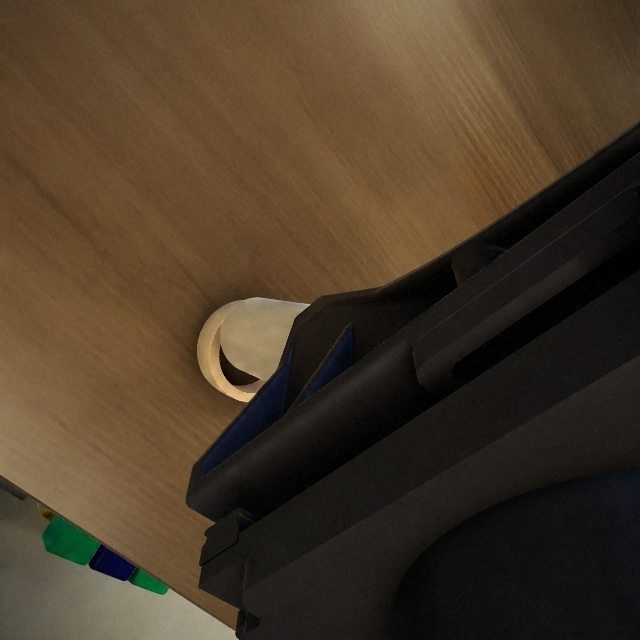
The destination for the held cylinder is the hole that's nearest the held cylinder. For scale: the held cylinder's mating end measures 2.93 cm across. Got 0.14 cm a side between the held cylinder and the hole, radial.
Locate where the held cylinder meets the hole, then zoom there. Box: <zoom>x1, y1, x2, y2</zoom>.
<zoom>130, 240, 330, 440</zoom>
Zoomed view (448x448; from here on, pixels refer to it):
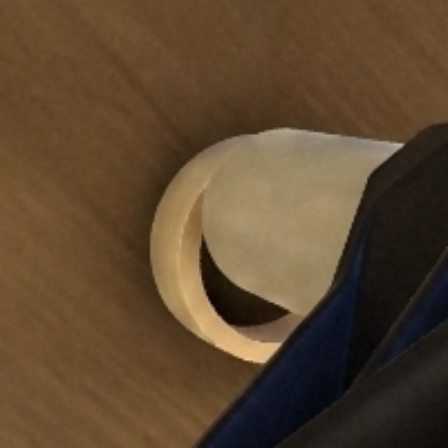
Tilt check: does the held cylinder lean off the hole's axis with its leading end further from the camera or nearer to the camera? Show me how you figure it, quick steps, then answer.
If it were straight, the held cylinder would be seen about 26° from end-on
It's seen about 22° from end-on
Its rear end leans 26 - 22 = 4° nearer to the camera, so its leading end points further from the camera
Answer: Further
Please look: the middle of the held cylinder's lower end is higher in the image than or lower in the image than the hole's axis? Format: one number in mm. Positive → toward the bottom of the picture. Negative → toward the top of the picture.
-6.4
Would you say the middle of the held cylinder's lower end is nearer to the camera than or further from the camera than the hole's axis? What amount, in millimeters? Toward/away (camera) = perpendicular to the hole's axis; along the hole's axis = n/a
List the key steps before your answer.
Leading end at (282, 213), hole at (286, 253)
Gap along the axis ≈ 6.6 mm
Pushed straight in, it lands at (266, 207)
Its miss has a component of 34.3 px nearer to the camera
Scale that way ≈ 5.06 px/mm
Offset = 34.3 / 5.06 = 6.8 mm
Answer: 6.8 mm nearer
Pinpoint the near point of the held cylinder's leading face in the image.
(205, 185)
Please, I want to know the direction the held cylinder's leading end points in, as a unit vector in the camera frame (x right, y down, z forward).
[-0.44, -0.09, 0.89]
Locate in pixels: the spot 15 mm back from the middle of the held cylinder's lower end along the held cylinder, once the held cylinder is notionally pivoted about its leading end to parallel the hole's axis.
(320, 225)
